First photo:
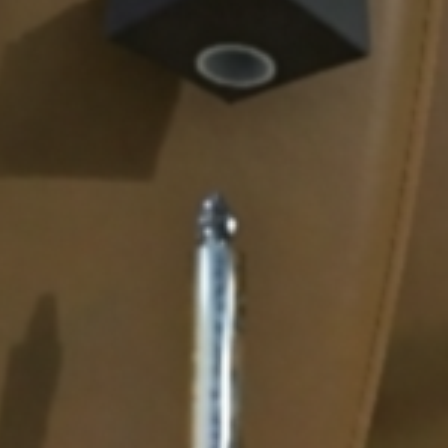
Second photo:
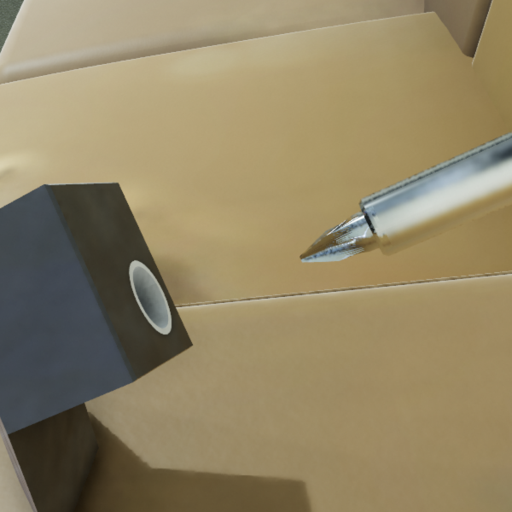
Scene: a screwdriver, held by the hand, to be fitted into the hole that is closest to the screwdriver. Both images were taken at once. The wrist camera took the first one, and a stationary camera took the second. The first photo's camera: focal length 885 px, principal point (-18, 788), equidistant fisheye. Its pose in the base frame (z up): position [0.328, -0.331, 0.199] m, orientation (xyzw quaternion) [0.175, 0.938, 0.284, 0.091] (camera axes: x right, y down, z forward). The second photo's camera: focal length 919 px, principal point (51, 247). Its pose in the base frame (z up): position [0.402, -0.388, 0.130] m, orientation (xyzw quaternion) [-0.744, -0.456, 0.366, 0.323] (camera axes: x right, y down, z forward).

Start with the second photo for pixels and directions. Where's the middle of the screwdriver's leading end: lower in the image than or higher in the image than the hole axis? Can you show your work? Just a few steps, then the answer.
Leading end at (300, 259), hole at (150, 297)
Gap along the axis ≈ 24.4 mm
Pushed straight in, it lands at (162, 320)
Its miss has a component of 26.2 px toward the bottom of the picture
Scale that way ≈ 6.18 px/mm
Offset = 26.2 / 6.18 = 4.2 mm
Answer: Lower
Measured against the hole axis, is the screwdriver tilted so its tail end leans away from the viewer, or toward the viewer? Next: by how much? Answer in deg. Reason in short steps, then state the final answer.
If it were straight, the screwdriver would be seen about 79° from end-on
It's seen about 84° from end-on
Its tail end leans 84 - 79 = 5° away from the viewer, so its leading end points toward the viewer
Answer: Away, 5°
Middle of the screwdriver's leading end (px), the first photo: (215, 191)
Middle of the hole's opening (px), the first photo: (235, 66)
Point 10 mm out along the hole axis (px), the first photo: (234, 112)
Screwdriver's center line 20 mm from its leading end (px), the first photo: (216, 303)
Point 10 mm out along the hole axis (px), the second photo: (204, 272)
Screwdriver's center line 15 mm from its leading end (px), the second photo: (397, 217)
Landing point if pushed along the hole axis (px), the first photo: (219, 74)
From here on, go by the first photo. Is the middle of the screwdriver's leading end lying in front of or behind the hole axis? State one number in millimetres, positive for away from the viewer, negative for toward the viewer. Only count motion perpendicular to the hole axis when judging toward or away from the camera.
3.3
